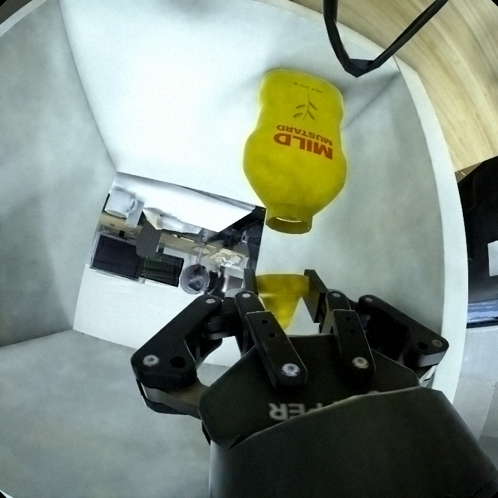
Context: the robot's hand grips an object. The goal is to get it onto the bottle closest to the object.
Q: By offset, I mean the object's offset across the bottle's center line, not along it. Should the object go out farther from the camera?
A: No
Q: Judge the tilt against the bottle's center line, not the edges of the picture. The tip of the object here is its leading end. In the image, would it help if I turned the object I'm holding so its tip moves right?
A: Yes
